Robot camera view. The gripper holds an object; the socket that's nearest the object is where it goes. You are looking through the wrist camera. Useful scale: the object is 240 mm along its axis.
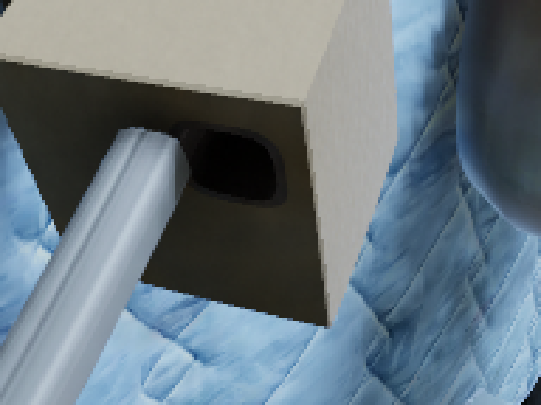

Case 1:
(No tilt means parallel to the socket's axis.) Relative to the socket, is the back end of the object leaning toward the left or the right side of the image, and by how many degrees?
Toward the right side, 2 degrees
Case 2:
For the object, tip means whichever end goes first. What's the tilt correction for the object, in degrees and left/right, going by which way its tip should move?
2° right
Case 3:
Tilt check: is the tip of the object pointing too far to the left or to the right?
left
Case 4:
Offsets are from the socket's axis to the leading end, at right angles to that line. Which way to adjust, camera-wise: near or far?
Near.
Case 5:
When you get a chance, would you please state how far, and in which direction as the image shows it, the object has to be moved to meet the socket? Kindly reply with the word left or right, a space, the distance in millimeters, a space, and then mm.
right 7 mm
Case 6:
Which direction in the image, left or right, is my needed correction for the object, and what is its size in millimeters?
Right, 7 mm
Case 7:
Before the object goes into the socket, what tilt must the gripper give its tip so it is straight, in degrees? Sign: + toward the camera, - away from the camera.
-2°
